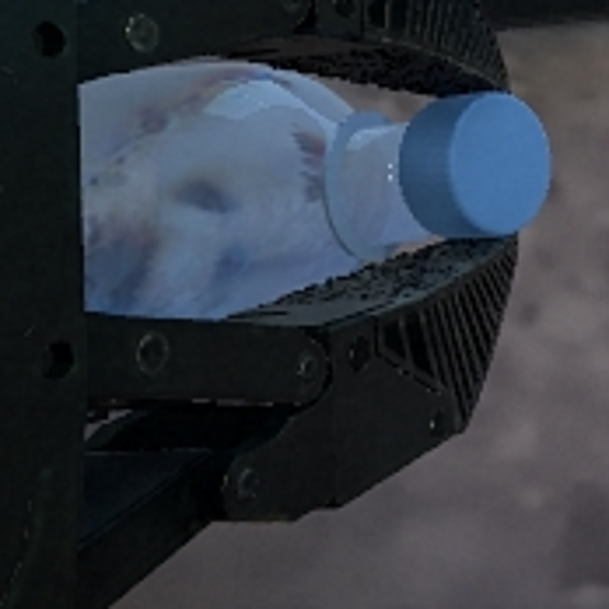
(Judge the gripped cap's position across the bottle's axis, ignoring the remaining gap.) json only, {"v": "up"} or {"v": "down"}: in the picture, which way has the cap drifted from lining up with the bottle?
{"v": "up"}

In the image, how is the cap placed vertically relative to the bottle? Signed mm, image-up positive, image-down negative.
+2.2 mm

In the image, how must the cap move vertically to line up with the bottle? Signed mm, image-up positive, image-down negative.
-2.2 mm

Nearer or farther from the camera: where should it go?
nearer

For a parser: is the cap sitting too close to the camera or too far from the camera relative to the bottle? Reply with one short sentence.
It is too far from the camera.

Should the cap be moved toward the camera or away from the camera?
toward the camera

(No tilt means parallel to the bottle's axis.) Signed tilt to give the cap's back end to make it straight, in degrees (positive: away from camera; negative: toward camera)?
+18.2°

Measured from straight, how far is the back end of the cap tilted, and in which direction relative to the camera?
18.2°, toward the camera
